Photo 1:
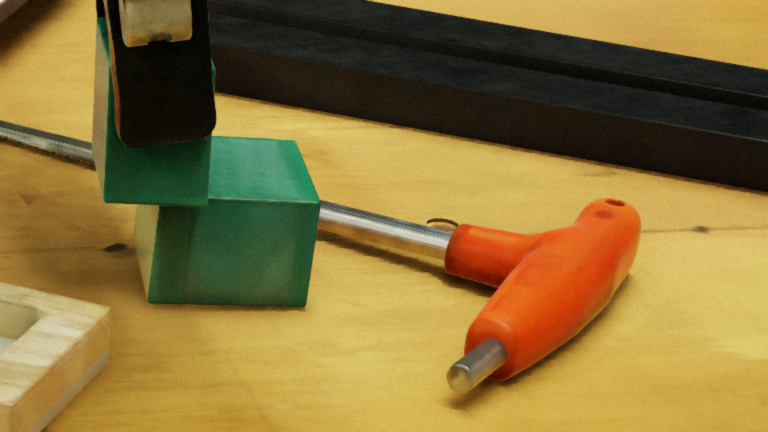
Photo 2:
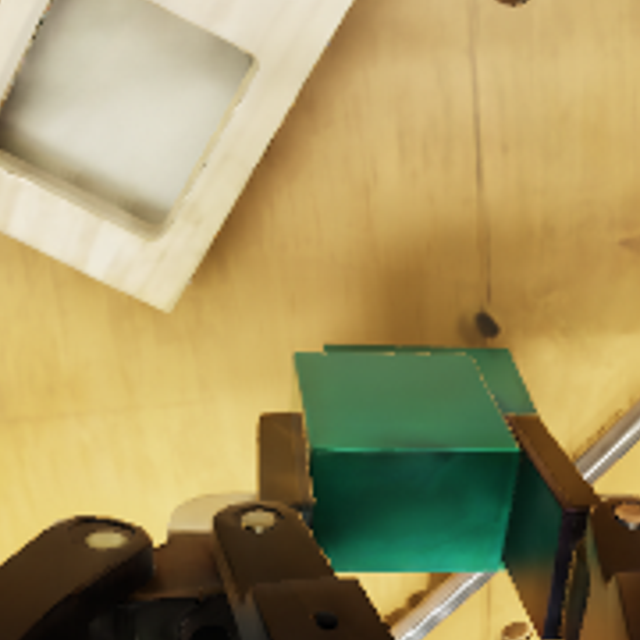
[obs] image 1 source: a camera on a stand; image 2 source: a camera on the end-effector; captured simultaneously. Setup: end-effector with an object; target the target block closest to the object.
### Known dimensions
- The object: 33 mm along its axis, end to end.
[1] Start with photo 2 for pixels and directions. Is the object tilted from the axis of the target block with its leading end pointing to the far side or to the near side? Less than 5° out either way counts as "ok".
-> ok
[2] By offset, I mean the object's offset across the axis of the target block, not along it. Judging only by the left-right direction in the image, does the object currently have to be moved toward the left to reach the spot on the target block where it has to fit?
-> No
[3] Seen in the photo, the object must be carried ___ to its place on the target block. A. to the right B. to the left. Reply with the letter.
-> A
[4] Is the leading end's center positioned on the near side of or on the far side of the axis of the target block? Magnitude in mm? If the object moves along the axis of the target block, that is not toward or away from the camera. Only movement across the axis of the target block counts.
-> 23.4 mm to the near side
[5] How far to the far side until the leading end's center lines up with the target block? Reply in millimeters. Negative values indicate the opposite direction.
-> +23.4
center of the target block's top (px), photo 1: [231, 165]
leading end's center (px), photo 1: [148, 179]
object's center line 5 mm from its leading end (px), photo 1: [149, 159]
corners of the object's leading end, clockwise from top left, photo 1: [90, 151], [190, 156], [207, 208], [103, 204]
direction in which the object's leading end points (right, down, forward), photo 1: [-0.12, 0.92, 0.37]
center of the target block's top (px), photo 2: [429, 501]
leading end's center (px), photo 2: [377, 408]
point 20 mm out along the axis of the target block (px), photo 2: [445, 568]
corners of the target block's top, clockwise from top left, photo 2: [332, 416], [546, 419], [513, 574], [317, 575]
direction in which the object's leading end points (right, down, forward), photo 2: [0.00, -0.45, 0.89]
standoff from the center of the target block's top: 0.4 mm
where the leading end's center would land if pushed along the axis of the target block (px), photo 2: [377, 407]
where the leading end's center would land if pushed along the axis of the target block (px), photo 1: [147, 181]
